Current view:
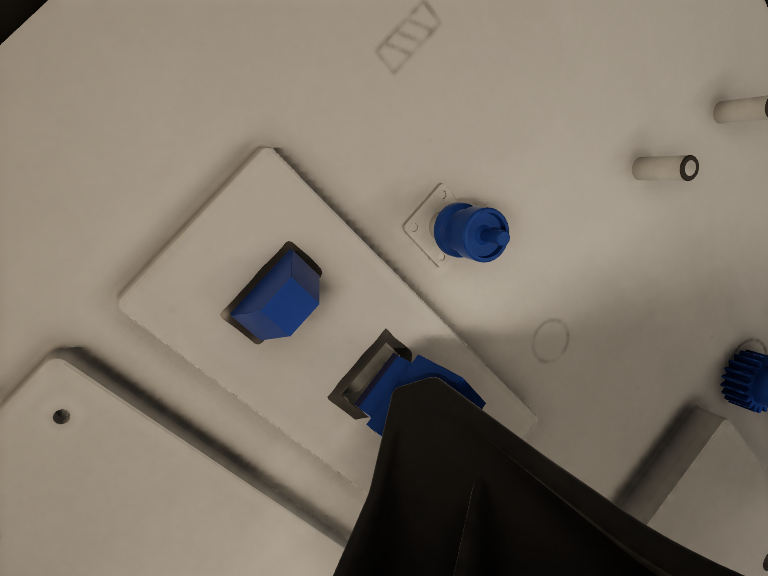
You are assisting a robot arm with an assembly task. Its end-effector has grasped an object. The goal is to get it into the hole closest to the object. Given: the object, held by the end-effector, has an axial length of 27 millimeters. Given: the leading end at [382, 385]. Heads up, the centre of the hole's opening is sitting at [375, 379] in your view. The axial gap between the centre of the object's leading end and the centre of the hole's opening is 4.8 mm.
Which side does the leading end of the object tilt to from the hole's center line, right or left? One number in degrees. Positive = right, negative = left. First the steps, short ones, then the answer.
Leading end at [382, 385]
10 mm back along its center line: [404, 400]
If it were straight, that would be at [397, 399]
The difference has a component of 7.5 px right
At about 3.73 px/mm, that's 7.5 / 3.73 = 2.0 mm
Its rear end leans asin(2.0 / 10) = 12° that way, so its leading end points left
Answer: -12
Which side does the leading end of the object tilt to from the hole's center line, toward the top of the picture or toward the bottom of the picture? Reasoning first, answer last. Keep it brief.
Leading end at [382, 385]
10 mm back along its center line: [404, 400]
If it were straight, that would be at [397, 399]
The difference has a component of 2.5 px toward the bottom of the picture
At about 3.82 px/mm, that's 2.5 / 3.82 = 0.7 mm
Its rear end leans asin(0.7 / 10) = 4° that way, so its leading end points toward the top of the picture
Answer: Up
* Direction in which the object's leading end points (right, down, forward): [-0.57, -0.22, 0.79]
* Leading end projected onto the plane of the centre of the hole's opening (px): [375, 380]
